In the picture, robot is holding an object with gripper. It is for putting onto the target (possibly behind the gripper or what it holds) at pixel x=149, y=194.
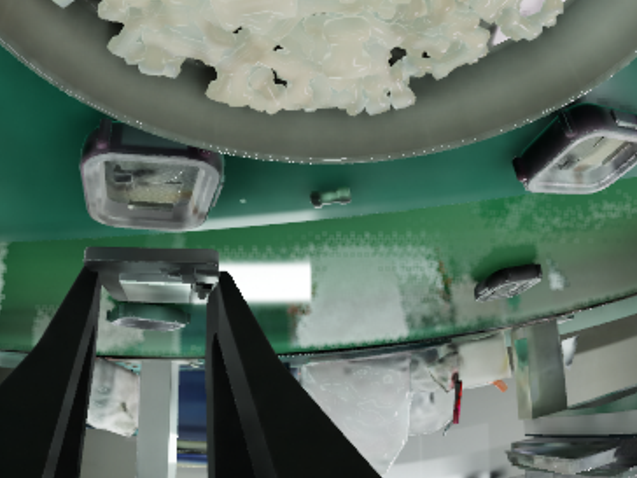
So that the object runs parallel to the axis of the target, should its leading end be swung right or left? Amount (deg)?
1 degree left
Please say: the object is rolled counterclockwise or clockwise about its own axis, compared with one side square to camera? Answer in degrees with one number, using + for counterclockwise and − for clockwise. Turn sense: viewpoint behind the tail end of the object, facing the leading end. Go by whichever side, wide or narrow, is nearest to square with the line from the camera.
+7
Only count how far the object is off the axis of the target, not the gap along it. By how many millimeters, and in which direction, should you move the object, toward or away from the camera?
2 mm away from the camera
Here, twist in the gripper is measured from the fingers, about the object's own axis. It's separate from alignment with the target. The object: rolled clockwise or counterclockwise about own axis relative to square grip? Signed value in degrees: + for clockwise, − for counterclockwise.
-10
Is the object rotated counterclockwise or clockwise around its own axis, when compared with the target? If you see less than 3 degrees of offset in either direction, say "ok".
Counterclockwise
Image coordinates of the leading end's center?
(159, 272)
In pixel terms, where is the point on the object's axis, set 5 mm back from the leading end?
(157, 292)
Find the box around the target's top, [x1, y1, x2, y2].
[92, 154, 210, 223]
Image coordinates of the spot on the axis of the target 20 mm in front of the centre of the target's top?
(145, 265)
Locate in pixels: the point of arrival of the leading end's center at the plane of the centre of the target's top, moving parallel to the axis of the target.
(162, 191)
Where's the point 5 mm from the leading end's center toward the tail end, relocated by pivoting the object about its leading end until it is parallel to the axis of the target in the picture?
(158, 292)
